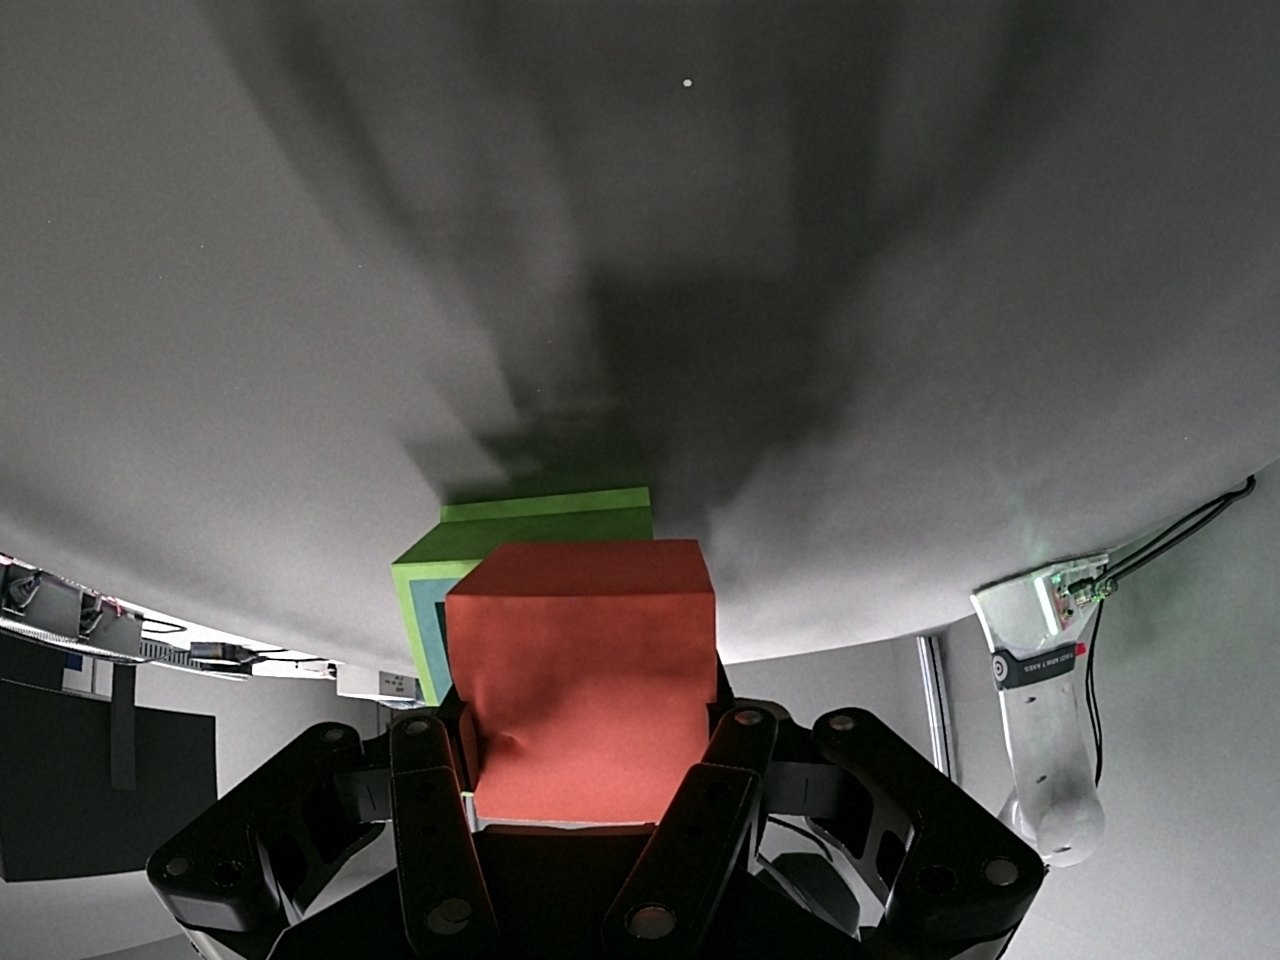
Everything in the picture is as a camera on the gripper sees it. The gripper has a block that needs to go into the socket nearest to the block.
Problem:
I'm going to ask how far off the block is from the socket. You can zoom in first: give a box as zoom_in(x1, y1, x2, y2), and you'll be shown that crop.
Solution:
zoom_in(240, 280, 850, 890)
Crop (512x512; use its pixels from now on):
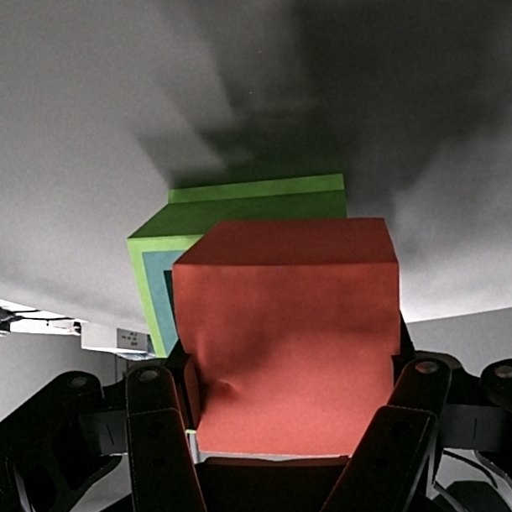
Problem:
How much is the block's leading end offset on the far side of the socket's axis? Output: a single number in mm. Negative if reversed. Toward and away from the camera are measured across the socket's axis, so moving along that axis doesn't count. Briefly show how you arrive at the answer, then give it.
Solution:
Leading end at (305, 301), socket at (250, 339)
Gap along the axis ≈ 5.5 mm
Pushed straight in, it lands at (306, 295)
Its miss has a component of 55.1 px to the near side
Scale that way ≈ 2.11 px/mm
Offset = 55.1 / 2.11 = 26.1 mm
Answer: -26.1
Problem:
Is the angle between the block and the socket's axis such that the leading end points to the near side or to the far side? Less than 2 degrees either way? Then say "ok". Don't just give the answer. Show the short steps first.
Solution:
If it were straight, the block would be seen about 28° from end-on
It's seen about 23° from end-on
Its back end leans 28 - 23 = 5° to the near side, so its leading end points to the far side
Answer: Far side
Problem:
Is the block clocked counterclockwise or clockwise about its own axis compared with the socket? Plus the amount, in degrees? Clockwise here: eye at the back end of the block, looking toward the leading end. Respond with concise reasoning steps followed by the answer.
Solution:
Across its leading end, its midline runs from (225, 301) to (386, 298)
Matched to the socket, that would run from (226, 306) to (386, 294)
So it's rolled about 3° clockwise
Answer: 3 degrees clockwise
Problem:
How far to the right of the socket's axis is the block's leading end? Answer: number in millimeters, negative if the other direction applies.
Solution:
18.1
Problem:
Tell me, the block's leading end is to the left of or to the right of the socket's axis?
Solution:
Right
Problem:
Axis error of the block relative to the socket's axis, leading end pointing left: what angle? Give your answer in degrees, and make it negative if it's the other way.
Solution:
-1
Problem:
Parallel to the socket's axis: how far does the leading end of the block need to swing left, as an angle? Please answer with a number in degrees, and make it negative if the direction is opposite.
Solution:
1
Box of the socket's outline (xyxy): [161, 261, 334, 400]
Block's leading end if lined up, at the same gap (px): (248, 346)
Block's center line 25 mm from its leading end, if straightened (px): (301, 336)
